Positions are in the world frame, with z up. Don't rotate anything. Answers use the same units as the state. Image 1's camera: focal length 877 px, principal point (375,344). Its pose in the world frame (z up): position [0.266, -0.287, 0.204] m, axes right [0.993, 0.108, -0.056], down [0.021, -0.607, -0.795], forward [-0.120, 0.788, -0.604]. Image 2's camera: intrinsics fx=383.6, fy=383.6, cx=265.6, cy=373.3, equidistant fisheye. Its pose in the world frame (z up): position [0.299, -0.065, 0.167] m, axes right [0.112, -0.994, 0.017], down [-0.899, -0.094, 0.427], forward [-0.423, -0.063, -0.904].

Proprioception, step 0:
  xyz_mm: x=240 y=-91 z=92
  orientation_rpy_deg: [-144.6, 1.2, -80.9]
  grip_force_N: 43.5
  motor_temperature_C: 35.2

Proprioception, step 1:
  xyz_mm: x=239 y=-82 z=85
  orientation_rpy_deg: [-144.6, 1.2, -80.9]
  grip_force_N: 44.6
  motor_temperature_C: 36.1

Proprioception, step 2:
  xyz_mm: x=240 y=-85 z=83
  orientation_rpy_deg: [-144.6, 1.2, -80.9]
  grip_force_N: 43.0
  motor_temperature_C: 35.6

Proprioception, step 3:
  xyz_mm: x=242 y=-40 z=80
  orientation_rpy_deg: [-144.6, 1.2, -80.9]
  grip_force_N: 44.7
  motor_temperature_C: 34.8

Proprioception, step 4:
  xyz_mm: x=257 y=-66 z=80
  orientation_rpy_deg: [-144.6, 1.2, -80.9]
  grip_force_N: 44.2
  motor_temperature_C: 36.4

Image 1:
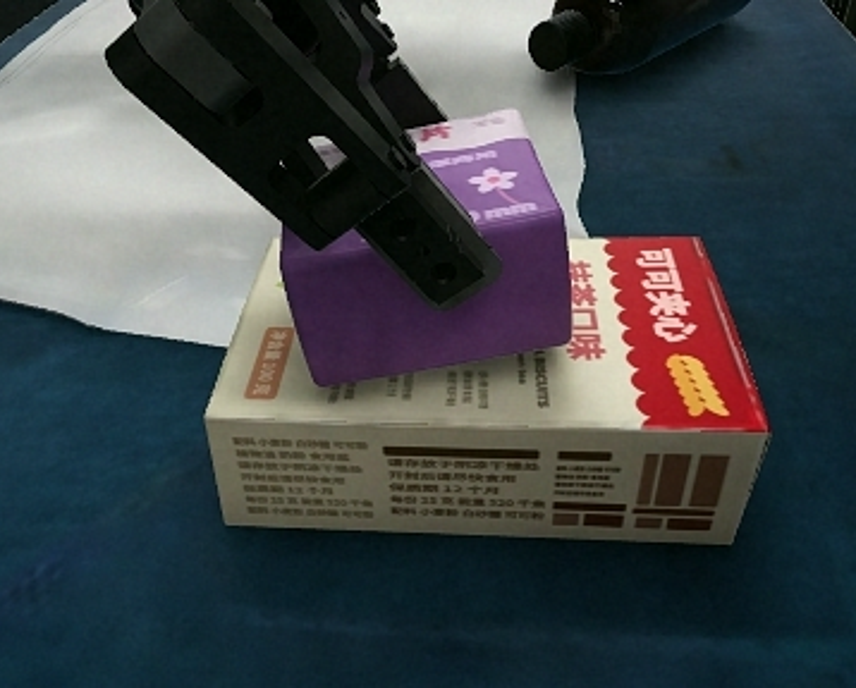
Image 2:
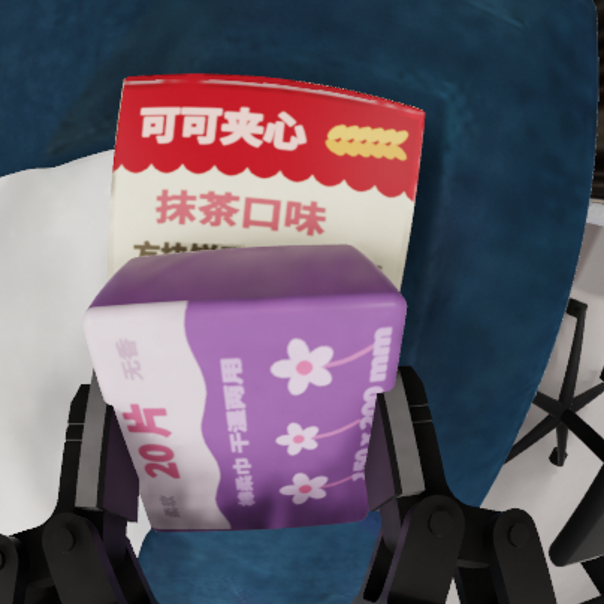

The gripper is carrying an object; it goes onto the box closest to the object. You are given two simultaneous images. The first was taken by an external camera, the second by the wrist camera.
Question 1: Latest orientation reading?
[-144.6, 1.2, -80.9]
